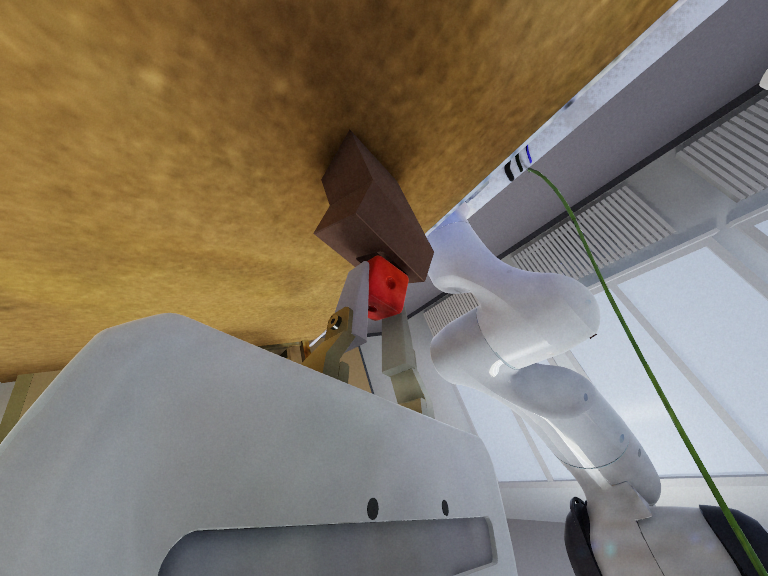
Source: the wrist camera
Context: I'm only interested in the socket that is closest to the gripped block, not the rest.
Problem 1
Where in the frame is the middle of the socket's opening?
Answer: x=381, y=266
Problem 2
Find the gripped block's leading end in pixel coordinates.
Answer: x=381, y=272
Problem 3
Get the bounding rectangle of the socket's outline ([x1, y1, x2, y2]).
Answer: [354, 250, 409, 279]
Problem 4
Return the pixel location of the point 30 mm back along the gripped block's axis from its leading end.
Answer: x=372, y=304
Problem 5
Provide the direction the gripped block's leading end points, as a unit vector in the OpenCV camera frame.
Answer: [0.22, -0.82, 0.53]
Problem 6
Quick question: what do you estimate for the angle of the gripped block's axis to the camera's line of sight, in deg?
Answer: 55 degrees
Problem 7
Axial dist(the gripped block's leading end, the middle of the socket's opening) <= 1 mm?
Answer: No
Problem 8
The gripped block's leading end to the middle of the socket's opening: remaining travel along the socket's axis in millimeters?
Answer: 8.2 mm
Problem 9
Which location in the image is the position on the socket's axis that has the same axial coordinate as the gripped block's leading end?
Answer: x=378, y=275
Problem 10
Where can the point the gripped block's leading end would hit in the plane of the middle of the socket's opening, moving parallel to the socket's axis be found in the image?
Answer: x=384, y=264
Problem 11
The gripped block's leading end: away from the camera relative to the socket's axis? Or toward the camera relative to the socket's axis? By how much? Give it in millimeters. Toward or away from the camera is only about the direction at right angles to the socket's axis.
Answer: Toward, 6.8 mm
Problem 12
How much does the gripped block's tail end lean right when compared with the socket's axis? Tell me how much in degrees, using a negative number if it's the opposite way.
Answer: 5
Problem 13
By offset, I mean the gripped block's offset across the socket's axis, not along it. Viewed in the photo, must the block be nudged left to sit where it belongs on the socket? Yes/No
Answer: Yes
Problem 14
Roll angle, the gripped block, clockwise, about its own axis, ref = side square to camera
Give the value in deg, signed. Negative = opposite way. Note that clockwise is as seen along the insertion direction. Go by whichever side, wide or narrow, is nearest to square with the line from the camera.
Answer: 31
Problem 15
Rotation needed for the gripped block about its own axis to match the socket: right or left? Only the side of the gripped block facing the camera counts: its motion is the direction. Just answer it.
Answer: Right
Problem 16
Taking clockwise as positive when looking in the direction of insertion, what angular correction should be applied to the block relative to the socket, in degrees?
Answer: 9°
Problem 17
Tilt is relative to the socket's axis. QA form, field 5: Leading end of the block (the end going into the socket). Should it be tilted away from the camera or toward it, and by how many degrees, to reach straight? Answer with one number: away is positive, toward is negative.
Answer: -9°
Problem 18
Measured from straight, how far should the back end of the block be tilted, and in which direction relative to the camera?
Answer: 9°, away from the camera
